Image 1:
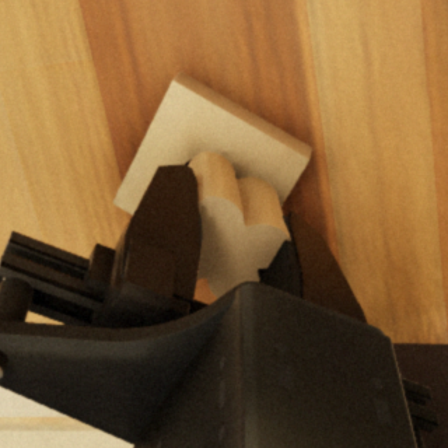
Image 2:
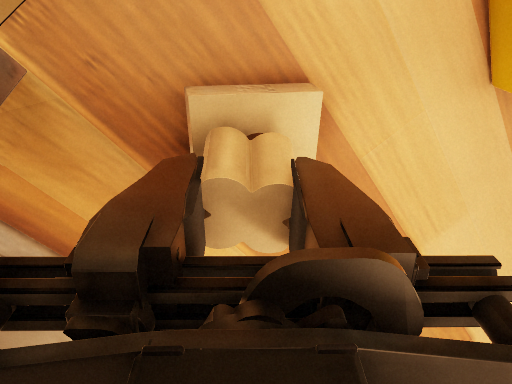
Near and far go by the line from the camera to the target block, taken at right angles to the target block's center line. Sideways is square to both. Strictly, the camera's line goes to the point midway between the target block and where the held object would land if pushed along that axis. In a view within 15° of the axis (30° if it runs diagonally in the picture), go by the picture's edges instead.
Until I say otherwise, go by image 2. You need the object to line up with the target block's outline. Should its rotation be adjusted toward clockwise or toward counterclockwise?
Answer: It should be adjusted toward counterclockwise.
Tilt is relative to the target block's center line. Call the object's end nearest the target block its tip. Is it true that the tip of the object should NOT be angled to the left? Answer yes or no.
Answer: no
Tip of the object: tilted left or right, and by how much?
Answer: Right by 15°
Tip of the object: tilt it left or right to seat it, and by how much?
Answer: Left by 15°
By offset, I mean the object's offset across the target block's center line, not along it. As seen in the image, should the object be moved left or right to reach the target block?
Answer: Right
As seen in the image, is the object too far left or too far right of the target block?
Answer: Too far left
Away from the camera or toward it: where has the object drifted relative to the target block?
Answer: Toward it
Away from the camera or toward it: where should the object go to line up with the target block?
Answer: Away from it
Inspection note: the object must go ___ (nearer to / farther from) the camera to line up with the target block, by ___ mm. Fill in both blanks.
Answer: Farther from, 3.1 mm
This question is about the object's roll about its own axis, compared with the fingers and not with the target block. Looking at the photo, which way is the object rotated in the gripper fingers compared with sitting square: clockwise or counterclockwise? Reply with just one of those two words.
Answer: clockwise
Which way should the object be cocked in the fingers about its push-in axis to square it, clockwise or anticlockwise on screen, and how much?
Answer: anticlockwise, 7°
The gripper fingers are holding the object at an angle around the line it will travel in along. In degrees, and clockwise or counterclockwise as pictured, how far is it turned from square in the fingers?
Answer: 7 degrees, clockwise
